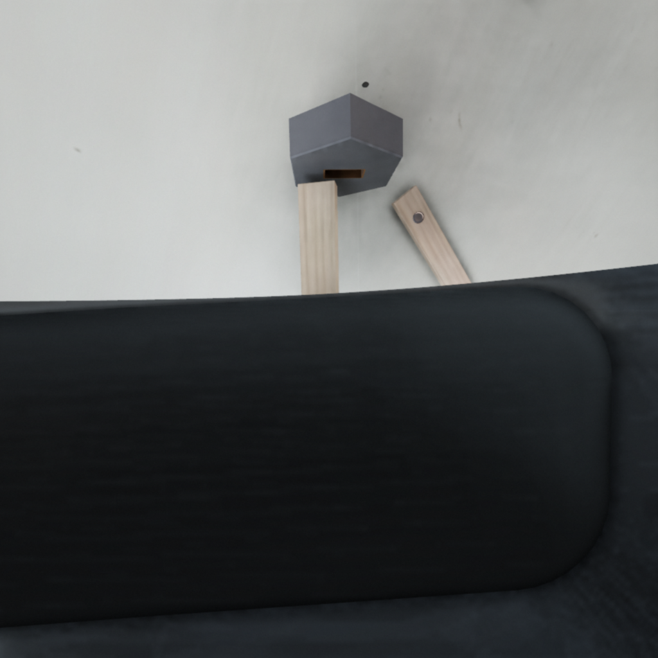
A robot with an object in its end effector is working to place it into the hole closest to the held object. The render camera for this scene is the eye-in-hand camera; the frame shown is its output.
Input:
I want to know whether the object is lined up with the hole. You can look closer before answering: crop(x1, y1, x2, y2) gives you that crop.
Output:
crop(220, 140, 420, 340)
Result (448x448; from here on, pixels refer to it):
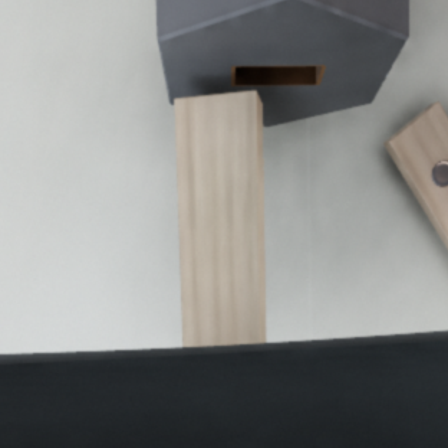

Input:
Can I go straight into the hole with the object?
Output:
No. Swing the object's tail end 3 degrees towards the camera, pivoting on its leading end. Turn it 14 degrees clockwise, as seen from its tail end. Shift the object 12.3 mm right and 4.3 mm away from the camera. Then push it straight in.

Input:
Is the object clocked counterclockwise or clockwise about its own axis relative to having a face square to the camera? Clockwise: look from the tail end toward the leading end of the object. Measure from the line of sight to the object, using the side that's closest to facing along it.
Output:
Counterclockwise

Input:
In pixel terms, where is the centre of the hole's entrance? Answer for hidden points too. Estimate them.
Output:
(277, 76)

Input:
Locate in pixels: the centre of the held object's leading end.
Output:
(218, 100)

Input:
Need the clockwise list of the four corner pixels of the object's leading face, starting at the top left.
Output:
(173, 97), (256, 88), (262, 102), (184, 110)

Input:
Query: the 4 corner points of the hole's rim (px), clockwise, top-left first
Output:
(235, 66), (322, 66), (316, 84), (234, 85)

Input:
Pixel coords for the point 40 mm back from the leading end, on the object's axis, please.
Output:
(224, 298)

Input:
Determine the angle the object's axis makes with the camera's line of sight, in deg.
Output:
70 degrees

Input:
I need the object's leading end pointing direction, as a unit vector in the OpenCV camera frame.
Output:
[-0.02, -0.99, -0.14]

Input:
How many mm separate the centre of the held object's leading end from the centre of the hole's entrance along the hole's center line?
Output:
6.3 mm

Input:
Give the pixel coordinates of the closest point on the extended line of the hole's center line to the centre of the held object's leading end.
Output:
(277, 107)

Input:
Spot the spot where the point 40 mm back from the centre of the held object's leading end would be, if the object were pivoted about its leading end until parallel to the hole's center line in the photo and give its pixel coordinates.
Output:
(224, 297)

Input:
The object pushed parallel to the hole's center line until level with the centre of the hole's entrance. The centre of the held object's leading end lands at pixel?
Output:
(217, 67)
